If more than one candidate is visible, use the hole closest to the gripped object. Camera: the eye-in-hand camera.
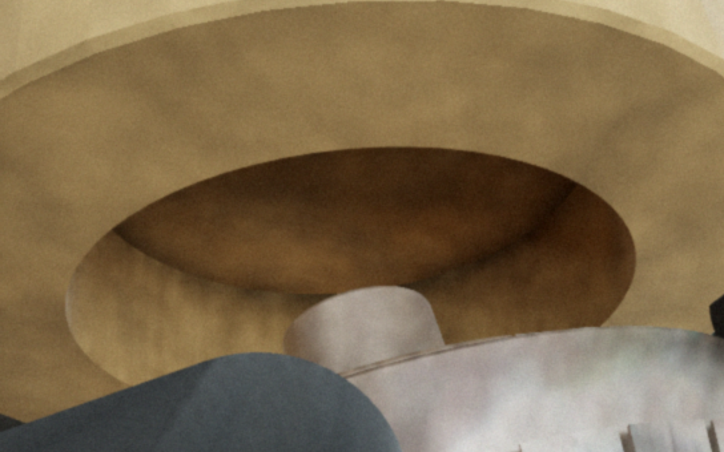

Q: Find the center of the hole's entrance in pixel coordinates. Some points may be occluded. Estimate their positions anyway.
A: (360, 314)
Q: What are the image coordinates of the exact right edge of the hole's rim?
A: (630, 285)
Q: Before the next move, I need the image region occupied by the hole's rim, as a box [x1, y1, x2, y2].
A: [65, 148, 635, 418]
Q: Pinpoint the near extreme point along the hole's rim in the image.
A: (344, 149)
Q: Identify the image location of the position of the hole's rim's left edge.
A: (77, 344)
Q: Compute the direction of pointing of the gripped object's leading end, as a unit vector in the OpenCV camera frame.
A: [-0.28, -0.81, 0.51]
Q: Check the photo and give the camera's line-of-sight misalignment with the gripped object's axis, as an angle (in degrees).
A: 62
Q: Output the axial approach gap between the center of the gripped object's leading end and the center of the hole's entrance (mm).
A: 4.4
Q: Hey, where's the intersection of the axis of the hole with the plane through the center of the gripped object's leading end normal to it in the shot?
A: (363, 344)
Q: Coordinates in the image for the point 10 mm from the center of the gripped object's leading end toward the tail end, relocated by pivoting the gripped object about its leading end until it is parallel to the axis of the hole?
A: (364, 400)
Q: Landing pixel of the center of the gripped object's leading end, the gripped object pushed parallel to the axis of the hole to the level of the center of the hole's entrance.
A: (353, 295)
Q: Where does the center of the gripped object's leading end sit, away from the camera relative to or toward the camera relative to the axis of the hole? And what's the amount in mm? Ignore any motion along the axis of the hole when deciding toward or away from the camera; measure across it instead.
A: 5.6 mm toward
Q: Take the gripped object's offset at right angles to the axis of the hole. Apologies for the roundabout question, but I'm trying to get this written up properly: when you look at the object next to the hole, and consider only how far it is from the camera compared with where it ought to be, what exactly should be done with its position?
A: Move it farther from the camera
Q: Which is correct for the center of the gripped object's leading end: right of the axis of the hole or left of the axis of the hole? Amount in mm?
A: 0.6 mm left
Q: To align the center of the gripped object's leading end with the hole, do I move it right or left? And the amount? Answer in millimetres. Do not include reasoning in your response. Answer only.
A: 0.6 mm right
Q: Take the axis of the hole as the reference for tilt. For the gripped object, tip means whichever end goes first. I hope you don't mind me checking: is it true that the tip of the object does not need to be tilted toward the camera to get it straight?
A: No
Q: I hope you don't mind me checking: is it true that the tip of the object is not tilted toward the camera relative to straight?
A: Yes
